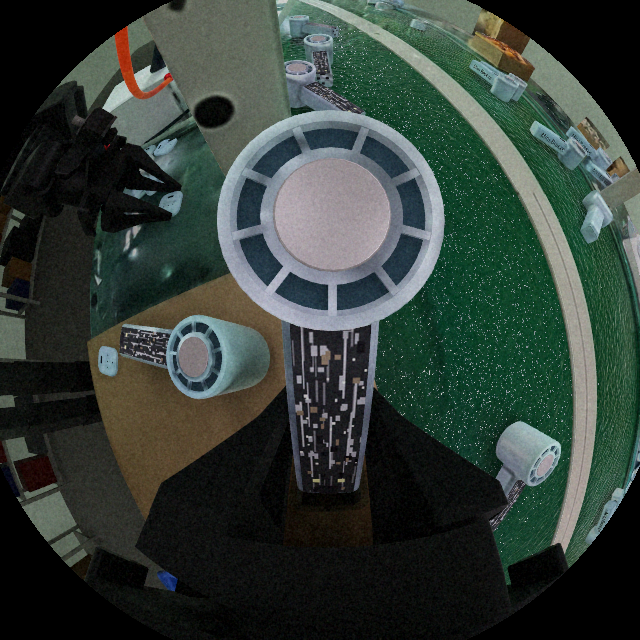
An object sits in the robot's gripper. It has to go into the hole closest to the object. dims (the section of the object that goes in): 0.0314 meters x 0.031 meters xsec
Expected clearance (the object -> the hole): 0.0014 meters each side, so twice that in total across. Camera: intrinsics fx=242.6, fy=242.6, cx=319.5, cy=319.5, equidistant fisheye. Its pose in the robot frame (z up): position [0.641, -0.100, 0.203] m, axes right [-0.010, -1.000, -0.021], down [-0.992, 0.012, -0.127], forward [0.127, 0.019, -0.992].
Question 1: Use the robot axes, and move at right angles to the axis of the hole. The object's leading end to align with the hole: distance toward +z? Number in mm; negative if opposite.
0.0
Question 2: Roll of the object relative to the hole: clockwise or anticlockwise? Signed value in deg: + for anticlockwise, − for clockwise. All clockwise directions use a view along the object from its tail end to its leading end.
-1
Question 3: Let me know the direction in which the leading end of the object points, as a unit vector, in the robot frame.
[-0.91, 0.01, -0.41]
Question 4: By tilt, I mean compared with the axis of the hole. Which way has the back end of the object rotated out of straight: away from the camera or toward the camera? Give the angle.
Toward the camera, 4°
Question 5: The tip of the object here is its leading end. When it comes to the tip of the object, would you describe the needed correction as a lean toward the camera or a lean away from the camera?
Toward
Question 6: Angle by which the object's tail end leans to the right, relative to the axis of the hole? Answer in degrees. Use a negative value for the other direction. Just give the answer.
0
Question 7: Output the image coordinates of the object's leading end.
(328, 470)
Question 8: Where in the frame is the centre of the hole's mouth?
(328, 482)
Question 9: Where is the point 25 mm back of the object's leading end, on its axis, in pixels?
(328, 439)
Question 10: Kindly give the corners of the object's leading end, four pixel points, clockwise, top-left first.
(301, 449), (355, 449), (360, 492), (296, 493)
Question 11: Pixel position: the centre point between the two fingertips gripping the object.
(329, 393)
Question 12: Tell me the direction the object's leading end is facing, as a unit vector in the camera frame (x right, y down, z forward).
[0.01, 0.96, 0.29]
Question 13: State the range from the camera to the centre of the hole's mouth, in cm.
14.5 cm
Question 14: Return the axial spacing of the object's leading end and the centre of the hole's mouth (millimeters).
10.7
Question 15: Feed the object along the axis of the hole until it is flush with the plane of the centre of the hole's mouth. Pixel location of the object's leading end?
(328, 482)
